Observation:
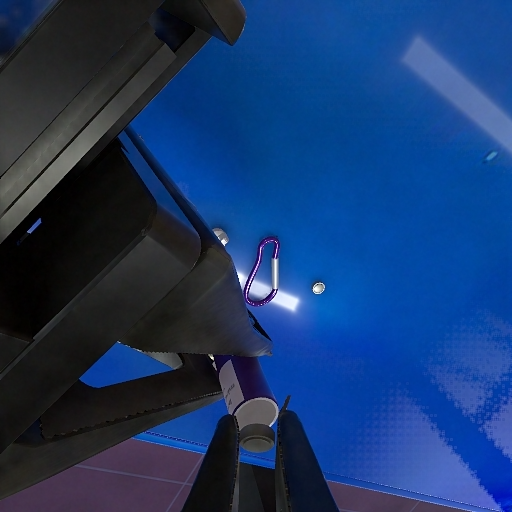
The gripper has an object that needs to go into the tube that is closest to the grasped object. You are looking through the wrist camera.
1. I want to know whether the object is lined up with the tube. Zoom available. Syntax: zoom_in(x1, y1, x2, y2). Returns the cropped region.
zoom_in(210, 370, 310, 470)
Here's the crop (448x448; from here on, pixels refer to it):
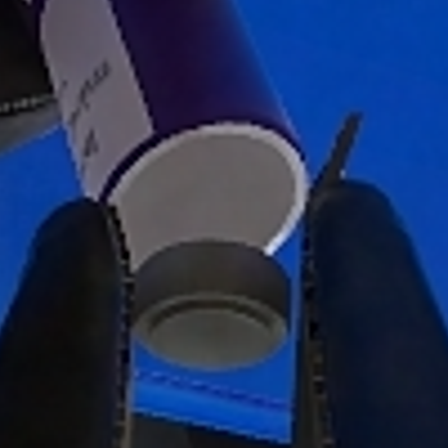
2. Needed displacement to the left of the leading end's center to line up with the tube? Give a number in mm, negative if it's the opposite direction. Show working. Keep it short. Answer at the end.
Leading end at (211, 279), tube at (206, 206)
Gap along the axis ≈ 4.8 mm
Pushed straight in, it lands at (190, 213)
Its miss has a component of 16.8 px to the left
Scale that way ≈ 17.53 px/mm
Offset = 16.8 / 17.53 = 1.0 mm
Answer: -1.0
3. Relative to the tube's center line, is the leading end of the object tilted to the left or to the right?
Right
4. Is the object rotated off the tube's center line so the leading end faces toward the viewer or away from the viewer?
Toward
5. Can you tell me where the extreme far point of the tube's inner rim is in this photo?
(226, 269)
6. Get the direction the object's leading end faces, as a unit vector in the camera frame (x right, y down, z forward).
[0.02, -0.61, 0.79]
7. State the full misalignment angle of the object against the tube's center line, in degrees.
20°
